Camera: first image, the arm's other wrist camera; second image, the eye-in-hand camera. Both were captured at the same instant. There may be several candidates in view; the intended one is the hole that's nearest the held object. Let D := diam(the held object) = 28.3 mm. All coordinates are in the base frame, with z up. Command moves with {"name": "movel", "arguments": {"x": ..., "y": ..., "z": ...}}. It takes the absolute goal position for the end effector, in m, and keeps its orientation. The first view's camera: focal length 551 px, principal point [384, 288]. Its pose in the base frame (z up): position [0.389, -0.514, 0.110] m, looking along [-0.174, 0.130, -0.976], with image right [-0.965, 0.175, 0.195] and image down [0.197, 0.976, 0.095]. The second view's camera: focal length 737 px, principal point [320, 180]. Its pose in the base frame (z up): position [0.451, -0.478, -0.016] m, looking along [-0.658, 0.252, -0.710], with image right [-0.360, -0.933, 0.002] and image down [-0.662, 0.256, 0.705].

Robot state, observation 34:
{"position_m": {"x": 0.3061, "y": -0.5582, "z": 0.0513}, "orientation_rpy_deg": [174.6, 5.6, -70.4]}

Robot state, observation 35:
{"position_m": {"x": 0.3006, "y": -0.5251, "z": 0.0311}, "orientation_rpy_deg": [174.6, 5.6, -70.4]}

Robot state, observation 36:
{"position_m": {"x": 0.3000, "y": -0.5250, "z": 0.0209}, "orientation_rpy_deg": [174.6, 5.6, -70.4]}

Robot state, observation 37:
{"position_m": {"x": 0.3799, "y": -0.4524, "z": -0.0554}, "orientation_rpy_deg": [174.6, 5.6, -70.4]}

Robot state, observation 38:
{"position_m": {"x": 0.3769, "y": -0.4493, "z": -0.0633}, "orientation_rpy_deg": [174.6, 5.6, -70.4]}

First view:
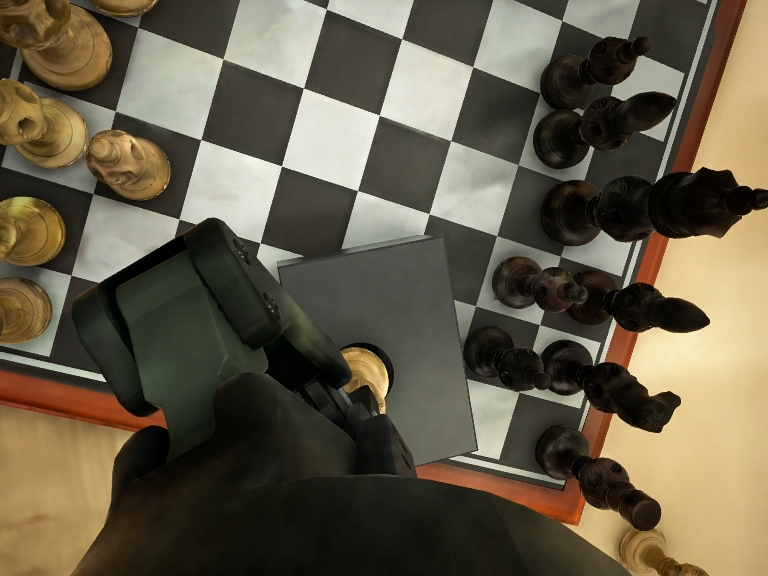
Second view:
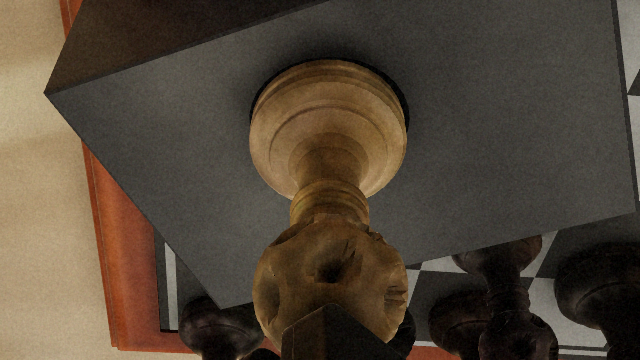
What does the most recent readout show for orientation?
[174.6, 5.6, -70.4]
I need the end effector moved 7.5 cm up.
{"name": "movel", "arguments": {"x": 0.3769, "y": -0.4493, "z": 0.0117}}
